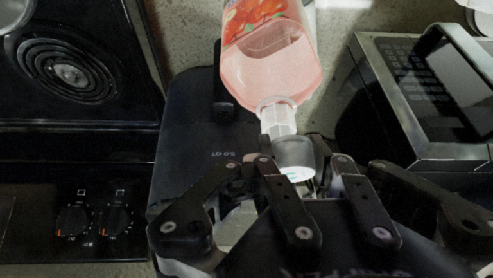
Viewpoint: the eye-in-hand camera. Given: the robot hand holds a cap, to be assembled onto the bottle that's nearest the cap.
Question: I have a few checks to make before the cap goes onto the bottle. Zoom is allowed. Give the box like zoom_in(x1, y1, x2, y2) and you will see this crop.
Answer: zoom_in(220, 110, 320, 210)
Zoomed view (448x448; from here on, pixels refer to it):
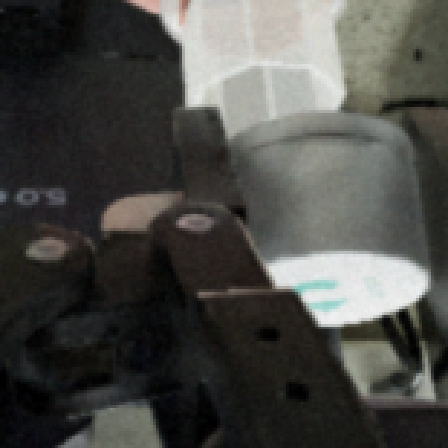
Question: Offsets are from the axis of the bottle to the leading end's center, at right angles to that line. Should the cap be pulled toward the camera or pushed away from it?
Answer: pulled
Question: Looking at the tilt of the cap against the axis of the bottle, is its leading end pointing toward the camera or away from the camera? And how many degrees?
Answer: toward, 4 degrees
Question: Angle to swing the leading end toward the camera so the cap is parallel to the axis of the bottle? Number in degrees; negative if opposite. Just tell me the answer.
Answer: -4
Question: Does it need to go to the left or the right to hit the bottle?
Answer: left
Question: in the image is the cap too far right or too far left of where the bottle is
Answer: too far right
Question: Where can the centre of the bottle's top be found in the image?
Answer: (265, 107)
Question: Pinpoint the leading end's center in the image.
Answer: (313, 158)
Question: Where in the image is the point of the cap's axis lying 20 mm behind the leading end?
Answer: (326, 274)
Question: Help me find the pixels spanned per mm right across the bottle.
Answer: 6.1
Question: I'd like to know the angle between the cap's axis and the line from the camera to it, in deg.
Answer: 62 degrees
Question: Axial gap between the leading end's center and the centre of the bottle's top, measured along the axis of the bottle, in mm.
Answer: 9.6 mm
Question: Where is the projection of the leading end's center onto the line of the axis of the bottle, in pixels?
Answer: (271, 156)
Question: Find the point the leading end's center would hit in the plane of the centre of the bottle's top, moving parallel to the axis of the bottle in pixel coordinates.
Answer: (305, 109)
